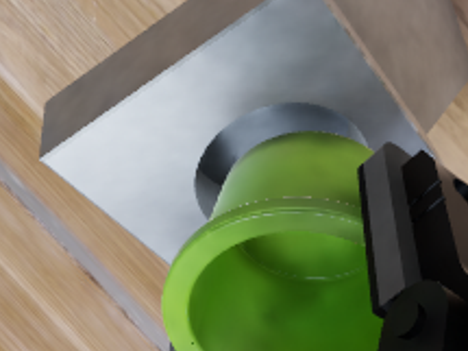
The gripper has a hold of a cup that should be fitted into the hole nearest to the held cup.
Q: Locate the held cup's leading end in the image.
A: (312, 207)

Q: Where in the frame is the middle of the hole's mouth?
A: (284, 178)

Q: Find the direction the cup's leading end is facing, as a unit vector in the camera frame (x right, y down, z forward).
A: [0.05, -0.54, 0.84]

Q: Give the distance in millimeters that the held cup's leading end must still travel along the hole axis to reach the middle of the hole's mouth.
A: 20.0 mm

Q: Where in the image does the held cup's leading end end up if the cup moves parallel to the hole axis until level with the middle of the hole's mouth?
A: (294, 154)

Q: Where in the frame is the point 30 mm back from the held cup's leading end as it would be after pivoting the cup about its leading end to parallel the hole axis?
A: (347, 309)

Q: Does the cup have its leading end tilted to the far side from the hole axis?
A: yes

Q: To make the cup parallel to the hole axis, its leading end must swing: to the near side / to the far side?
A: near side

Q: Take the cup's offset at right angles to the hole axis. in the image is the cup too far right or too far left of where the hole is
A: too far right

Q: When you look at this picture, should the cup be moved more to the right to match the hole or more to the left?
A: left

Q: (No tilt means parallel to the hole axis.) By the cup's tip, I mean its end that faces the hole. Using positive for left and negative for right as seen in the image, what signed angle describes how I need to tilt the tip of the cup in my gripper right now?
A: 14°

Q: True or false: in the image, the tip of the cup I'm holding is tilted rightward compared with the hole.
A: True

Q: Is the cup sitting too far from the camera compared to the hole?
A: No
